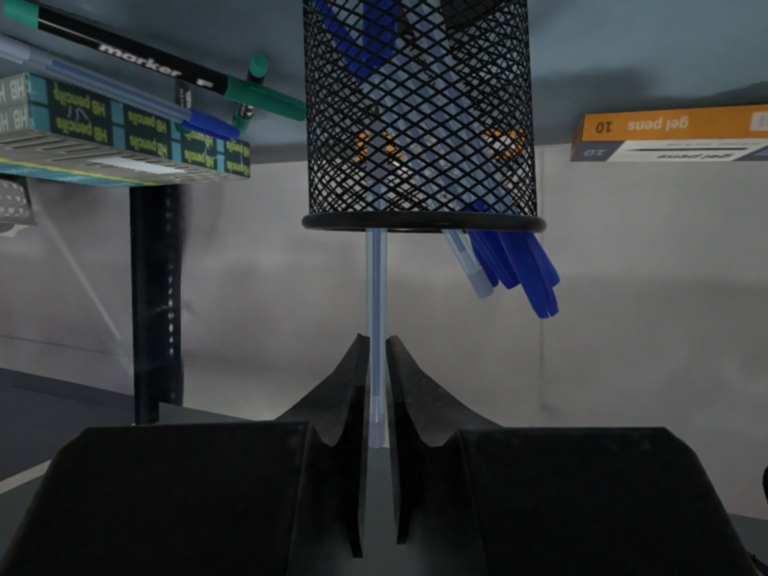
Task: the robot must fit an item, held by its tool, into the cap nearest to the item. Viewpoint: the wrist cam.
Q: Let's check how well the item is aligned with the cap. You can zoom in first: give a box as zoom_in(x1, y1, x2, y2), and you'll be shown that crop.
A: zoom_in(280, 10, 460, 190)
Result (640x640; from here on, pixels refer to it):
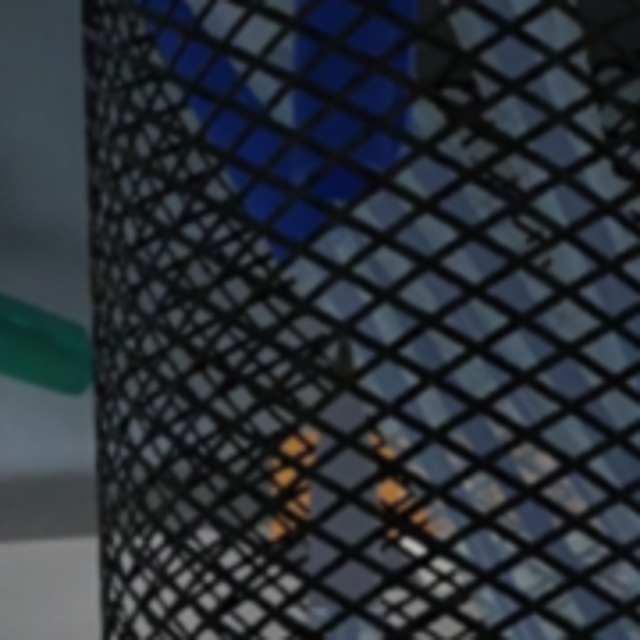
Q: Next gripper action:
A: Swing the item's rear end 7° toward the camera, pivoting on its leading end. Shift the item 3.8 mm away from the camera. Then slide it straight in.
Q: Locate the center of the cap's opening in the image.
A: (343, 183)
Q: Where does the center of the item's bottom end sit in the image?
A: (344, 324)
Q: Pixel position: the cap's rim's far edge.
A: (342, 201)
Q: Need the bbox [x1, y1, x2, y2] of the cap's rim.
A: [302, 165, 383, 200]
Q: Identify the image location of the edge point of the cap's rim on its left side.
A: (301, 182)
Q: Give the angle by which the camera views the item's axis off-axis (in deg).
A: 79
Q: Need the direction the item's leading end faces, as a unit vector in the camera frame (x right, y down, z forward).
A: [0.01, -0.97, -0.25]
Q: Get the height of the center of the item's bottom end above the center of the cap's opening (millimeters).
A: 13.6
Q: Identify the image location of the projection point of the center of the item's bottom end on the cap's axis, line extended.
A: (340, 338)
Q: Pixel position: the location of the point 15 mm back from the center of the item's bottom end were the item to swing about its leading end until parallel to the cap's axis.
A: (342, 495)
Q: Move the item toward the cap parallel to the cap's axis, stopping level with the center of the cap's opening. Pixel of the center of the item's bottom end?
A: (347, 164)
